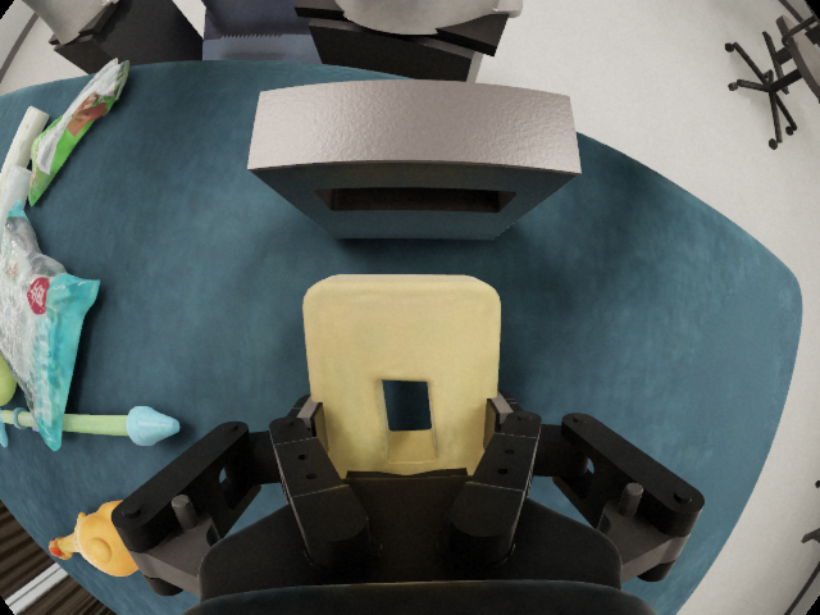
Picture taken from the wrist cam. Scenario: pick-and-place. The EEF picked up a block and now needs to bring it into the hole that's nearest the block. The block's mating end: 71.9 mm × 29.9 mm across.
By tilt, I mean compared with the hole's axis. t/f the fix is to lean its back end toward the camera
true

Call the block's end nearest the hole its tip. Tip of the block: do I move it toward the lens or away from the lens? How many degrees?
Away from the lens, 9°

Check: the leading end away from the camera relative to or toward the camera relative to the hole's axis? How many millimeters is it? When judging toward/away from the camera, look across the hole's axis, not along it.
away, 2.6 mm

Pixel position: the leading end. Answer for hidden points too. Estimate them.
[401, 277]

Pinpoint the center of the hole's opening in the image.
[415, 200]

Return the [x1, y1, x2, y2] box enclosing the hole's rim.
[312, 189, 518, 213]

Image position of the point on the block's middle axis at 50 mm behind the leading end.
[401, 397]

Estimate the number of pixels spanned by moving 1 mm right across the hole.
2.6

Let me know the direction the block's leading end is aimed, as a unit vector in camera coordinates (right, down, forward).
[0.01, -0.98, -0.18]

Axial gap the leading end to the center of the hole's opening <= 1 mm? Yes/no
no

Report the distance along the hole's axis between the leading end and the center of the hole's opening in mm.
30.0 mm

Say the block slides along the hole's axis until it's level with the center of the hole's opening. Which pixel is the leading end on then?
[403, 201]
